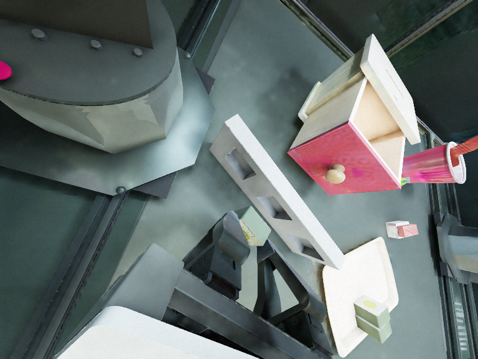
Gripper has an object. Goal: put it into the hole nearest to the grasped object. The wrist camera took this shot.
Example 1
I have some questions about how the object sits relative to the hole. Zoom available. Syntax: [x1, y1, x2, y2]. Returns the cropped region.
[220, 160, 320, 260]
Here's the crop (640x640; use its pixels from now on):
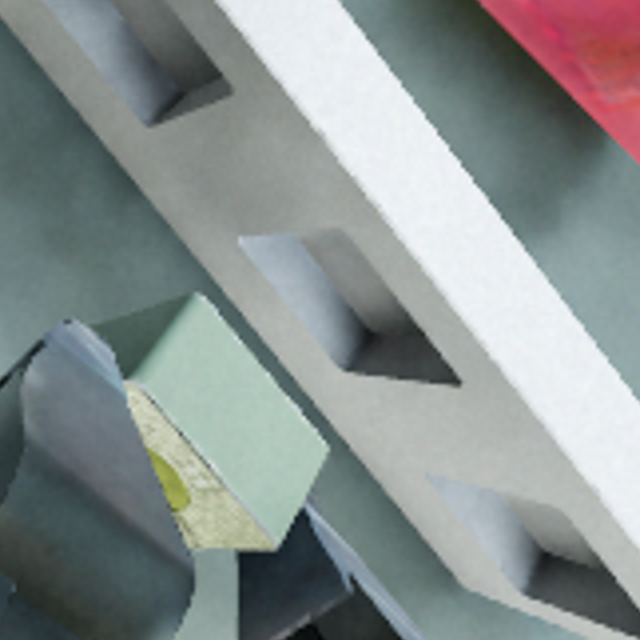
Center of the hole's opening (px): x=341, y=307
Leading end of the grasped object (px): x=201, y=384
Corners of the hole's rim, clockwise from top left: x=234, y=238, x=342, y=227, x=468, y=389, x=341, y=372
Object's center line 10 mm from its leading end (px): x=174, y=425
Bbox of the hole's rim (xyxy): [234, 227, 468, 389]
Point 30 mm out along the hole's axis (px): x=251, y=416
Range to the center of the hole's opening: 19.8 cm
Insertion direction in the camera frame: [0.68, -0.62, 0.40]
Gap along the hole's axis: 35 mm
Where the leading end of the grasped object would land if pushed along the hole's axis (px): x=312, y=257
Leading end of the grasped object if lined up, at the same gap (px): x=236, y=434
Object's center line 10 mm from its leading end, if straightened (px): x=166, y=424

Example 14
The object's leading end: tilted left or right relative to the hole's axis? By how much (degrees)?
7 deg left

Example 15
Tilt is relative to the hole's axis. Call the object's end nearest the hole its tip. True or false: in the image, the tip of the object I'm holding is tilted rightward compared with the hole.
False

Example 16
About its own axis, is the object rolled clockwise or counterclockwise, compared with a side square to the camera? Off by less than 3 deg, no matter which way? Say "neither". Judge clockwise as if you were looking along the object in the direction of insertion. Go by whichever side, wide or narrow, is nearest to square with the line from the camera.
Clockwise

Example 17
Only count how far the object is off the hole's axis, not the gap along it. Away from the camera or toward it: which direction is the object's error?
Toward the camera.

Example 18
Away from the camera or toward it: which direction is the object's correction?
Away from the camera.

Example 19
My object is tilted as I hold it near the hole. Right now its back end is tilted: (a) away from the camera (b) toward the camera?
b

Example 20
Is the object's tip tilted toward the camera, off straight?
No.

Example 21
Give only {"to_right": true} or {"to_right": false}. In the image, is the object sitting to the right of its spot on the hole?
{"to_right": false}

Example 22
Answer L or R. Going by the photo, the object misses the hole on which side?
L

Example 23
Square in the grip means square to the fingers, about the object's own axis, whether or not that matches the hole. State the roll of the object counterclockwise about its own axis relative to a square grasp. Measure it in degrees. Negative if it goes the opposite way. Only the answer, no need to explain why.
-1
